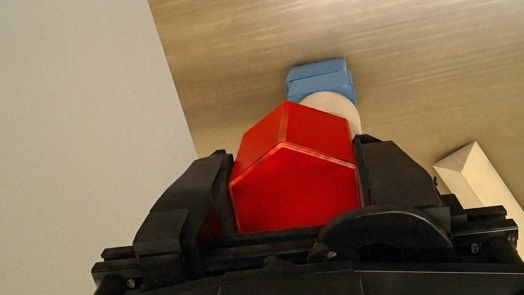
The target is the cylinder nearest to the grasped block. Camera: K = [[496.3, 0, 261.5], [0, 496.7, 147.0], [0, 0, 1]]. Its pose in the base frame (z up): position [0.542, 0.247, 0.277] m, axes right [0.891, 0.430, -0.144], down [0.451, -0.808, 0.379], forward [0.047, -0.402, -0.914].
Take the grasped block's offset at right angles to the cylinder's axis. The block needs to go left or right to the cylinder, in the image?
Right

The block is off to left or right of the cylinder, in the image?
Left

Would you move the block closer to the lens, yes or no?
No

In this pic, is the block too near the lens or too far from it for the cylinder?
Too near

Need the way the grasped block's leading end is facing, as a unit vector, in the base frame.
[-0.05, -0.02, -1.00]
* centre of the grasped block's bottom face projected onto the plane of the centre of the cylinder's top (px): (300, 142)
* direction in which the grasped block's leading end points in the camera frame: [0.09, -0.38, 0.92]

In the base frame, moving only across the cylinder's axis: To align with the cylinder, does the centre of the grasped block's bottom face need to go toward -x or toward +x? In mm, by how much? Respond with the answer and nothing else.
+x, 9.0 mm
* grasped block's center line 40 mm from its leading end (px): (295, 209)

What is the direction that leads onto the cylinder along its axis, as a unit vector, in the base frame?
[0.00, 0.00, -1.00]

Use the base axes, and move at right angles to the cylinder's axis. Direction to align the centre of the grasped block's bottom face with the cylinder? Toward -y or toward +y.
+y
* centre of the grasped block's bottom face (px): (298, 154)
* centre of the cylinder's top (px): (324, 148)
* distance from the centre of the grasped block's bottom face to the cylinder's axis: 9.3 mm
